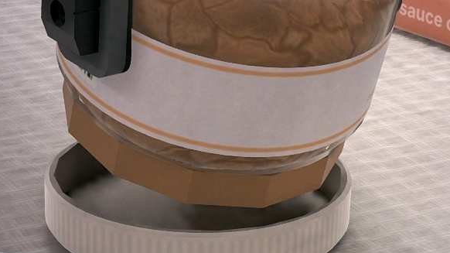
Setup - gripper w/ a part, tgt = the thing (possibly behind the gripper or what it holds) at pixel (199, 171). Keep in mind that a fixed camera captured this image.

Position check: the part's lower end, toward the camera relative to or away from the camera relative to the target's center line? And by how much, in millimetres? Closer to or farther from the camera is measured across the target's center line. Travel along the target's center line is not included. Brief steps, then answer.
Leading end at (202, 120), target at (199, 171)
Gap along the axis ≈ 14.4 mm
Pushed straight in, it lands at (201, 170)
Its miss has a component of 1.4 px away from the camera
Scale that way ≈ 1.41 px/mm
Offset = 1.4 / 1.41 = 1.0 mm
So: 1.0 mm away

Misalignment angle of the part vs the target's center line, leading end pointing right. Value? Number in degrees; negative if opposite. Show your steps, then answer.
Leading end at (202, 120)
30 mm back along its center line: (224, 25)
If it were straight, that would be at (205, 12)
The difference has a component of 19.3 px right
At about 3.88 px/mm, that's 19.3 / 3.88 = 5.0 mm
Its top leans asin(5.0 / 30) = 10° that way, so its leading end points left
So: -10

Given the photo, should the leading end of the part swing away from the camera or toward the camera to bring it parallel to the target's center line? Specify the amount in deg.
13 degrees toward

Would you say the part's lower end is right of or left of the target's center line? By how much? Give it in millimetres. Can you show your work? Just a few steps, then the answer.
Leading end at (202, 120), target at (199, 171)
Gap along the axis ≈ 14.4 mm
Pushed straight in, it lands at (201, 170)
Its miss has a component of 2.4 px right
Scale that way ≈ 3.71 px/mm
Offset = 2.4 / 3.71 = 0.6 mm
So: 0.6 mm right
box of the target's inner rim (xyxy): [54, 121, 341, 230]
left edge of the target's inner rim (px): (54, 168)
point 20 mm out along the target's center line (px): (200, 101)
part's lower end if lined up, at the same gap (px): (200, 121)
